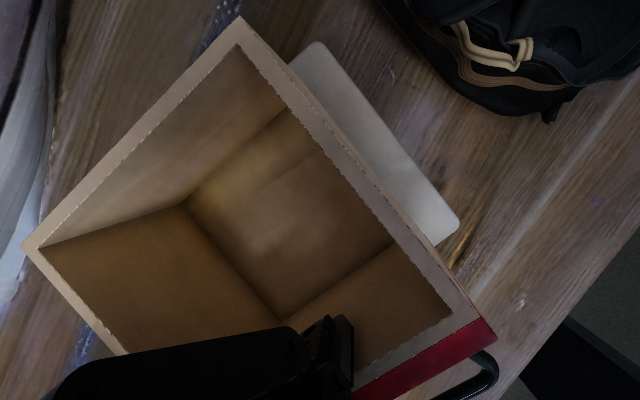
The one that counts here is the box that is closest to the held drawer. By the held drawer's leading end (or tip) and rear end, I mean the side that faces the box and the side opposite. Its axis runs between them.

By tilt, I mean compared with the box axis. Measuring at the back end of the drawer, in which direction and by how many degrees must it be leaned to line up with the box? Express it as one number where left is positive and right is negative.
-7°
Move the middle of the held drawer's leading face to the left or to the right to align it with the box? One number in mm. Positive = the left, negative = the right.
-4.9
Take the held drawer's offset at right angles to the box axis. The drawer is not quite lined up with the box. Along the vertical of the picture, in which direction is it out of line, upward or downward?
Downward
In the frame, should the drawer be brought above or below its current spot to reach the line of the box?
Above
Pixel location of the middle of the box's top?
(304, 210)
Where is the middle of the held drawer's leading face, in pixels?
(295, 222)
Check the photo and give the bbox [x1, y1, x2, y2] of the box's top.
[143, 35, 464, 351]
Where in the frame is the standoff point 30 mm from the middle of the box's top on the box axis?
(300, 223)
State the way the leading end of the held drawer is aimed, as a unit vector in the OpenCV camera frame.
[0.14, -0.18, 0.97]
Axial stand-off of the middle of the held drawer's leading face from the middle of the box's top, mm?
Can't tell exactly when looking along the axis: probably 7 to 28 mm. A side view would settle it.
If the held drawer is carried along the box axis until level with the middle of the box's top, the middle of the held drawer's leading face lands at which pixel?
(296, 217)
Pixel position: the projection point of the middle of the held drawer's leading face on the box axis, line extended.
(302, 215)
